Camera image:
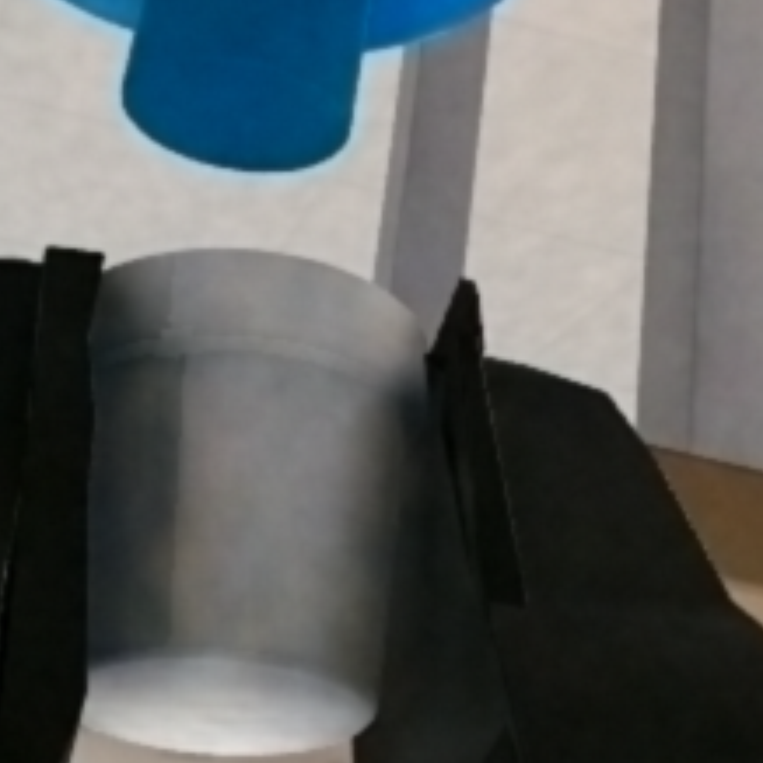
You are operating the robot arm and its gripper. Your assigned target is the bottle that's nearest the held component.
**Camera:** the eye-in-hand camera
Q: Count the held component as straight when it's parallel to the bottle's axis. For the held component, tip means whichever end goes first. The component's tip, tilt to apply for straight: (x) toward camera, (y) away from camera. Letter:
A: x
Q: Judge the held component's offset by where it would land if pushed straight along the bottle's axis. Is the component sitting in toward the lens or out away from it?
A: out
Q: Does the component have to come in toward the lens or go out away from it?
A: in
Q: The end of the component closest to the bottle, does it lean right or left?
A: It leans left.
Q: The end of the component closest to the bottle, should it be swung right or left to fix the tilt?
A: It should be swung right.
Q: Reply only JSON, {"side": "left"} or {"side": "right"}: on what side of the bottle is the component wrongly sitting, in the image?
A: {"side": "right"}
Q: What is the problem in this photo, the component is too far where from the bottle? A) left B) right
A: B
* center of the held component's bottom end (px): (238, 346)
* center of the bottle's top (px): (234, 121)
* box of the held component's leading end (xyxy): [48, 242, 429, 431]
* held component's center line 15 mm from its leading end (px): (224, 562)
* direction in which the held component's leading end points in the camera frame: [0.05, -0.83, 0.56]
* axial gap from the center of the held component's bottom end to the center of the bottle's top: 13.4 mm
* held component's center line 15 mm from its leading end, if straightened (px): (200, 571)
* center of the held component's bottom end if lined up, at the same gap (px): (200, 307)
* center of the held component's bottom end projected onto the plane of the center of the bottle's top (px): (268, 166)
